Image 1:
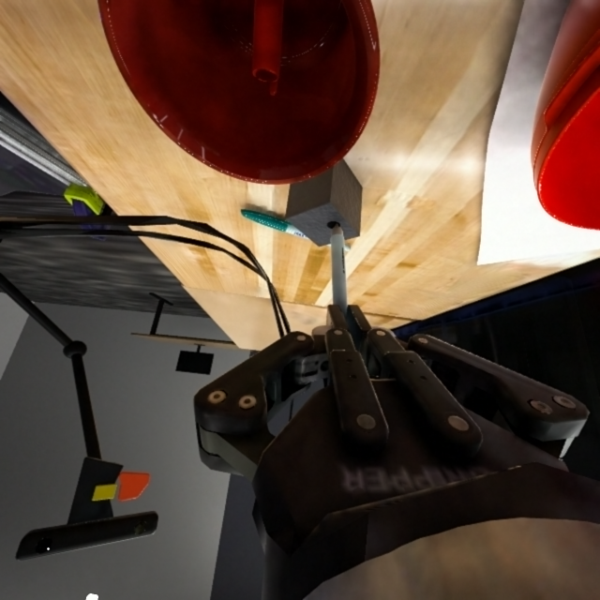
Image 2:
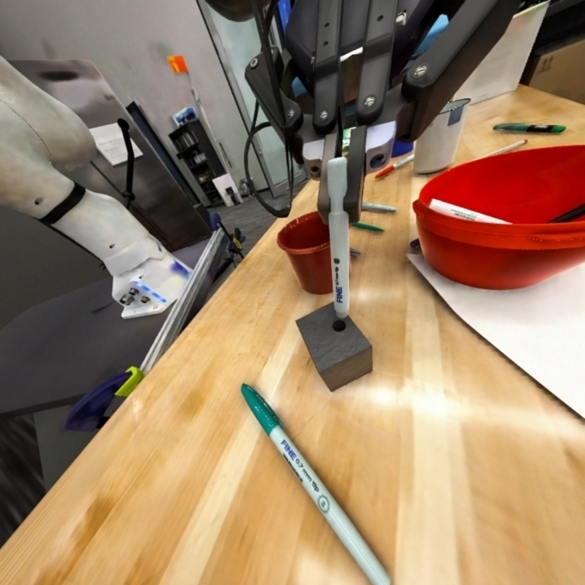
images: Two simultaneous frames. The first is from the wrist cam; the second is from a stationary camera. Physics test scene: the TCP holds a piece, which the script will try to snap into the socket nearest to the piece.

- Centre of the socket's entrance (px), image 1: (333, 225)
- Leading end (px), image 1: (336, 223)
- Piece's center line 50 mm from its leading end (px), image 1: (339, 277)
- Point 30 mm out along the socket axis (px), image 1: (330, 258)
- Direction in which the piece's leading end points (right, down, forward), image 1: [0.03, -0.91, 0.42]
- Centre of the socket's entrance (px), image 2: (339, 325)
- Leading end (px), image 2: (342, 320)
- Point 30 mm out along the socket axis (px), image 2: (333, 303)
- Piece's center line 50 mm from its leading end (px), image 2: (340, 269)
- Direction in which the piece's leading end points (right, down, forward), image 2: [0.20, 0.75, 0.63]
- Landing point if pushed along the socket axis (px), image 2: (342, 321)
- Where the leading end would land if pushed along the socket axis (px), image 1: (336, 222)
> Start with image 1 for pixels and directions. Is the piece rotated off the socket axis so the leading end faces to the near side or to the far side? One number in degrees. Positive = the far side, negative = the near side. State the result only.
8
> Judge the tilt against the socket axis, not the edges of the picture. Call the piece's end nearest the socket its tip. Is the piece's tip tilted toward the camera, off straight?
No.
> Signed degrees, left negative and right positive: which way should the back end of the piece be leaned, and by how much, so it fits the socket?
-5°
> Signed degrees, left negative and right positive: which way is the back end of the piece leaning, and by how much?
+5°
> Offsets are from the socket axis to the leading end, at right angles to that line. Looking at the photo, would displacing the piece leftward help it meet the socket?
Yes
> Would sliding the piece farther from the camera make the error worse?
No
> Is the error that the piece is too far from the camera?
No
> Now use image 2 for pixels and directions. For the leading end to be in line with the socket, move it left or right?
Left
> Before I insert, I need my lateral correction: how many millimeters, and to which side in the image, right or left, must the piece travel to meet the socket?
3.4 mm, left
